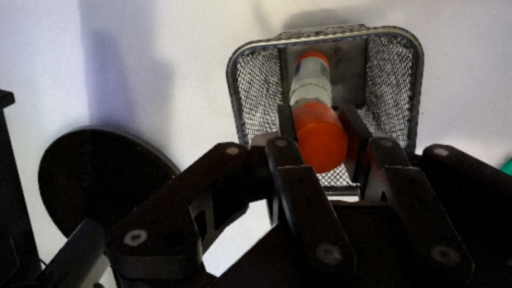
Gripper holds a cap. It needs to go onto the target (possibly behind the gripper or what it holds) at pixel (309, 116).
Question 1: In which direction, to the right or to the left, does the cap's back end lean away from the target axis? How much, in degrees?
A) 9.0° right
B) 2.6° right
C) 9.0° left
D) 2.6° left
A

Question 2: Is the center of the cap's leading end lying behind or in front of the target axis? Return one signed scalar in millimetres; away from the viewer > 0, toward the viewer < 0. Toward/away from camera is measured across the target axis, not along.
-2

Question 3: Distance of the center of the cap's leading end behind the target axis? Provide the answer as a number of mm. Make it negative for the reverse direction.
-2
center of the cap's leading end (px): (311, 126)
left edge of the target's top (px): (288, 115)
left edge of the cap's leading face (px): (285, 127)
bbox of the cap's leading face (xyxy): [285, 101, 338, 150]
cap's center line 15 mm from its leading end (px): (316, 139)
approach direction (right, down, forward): [0.16, -0.49, 0.86]
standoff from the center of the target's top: 19 mm
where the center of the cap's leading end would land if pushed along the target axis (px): (312, 112)
